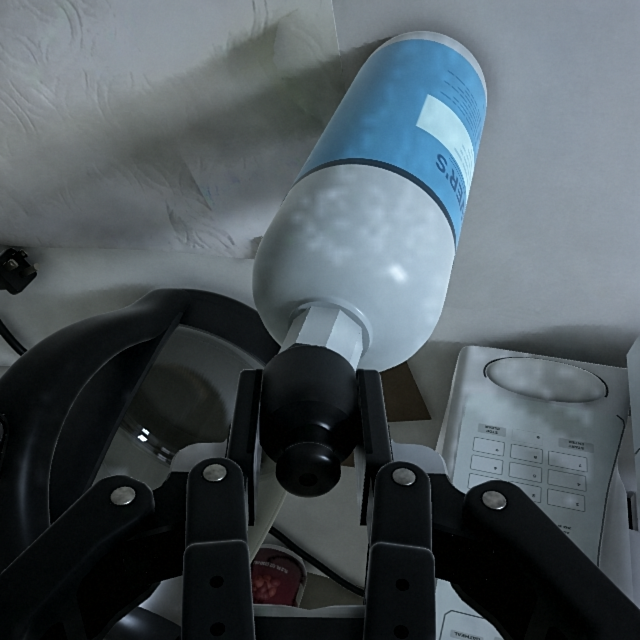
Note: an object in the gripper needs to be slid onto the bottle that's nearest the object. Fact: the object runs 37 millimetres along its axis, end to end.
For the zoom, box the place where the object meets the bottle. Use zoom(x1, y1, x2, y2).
zoom(200, 280, 460, 540)
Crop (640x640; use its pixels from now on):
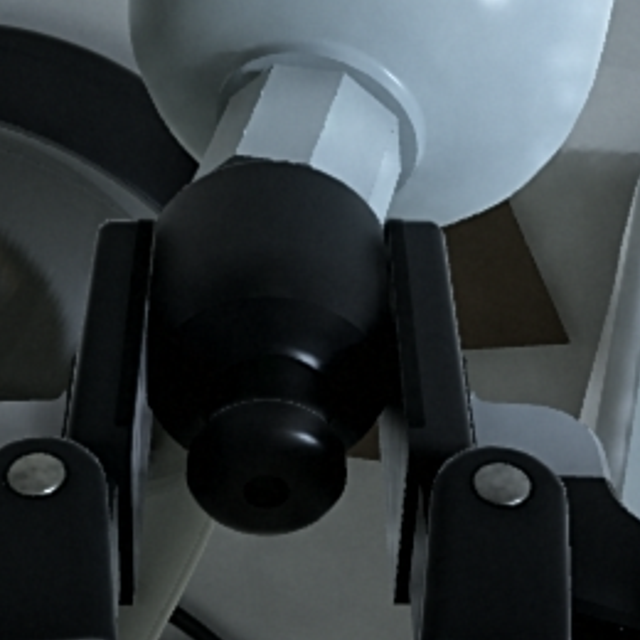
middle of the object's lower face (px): x=268, y=254
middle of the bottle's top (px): x=280, y=224
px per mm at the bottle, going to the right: 8.6
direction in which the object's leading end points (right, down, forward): [-0.01, -0.54, 0.84]
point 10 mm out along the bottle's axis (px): x=255, y=287
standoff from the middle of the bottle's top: 5 mm
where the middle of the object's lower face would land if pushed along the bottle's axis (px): x=279, y=225
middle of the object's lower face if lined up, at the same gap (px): x=268, y=254

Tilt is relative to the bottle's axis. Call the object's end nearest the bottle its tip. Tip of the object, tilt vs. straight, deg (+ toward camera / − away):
-14°

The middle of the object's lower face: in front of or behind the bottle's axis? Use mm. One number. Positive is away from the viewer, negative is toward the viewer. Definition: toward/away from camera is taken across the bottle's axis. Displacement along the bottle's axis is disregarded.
0

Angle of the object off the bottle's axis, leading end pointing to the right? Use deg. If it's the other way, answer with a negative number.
-13

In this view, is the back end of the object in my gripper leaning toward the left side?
No
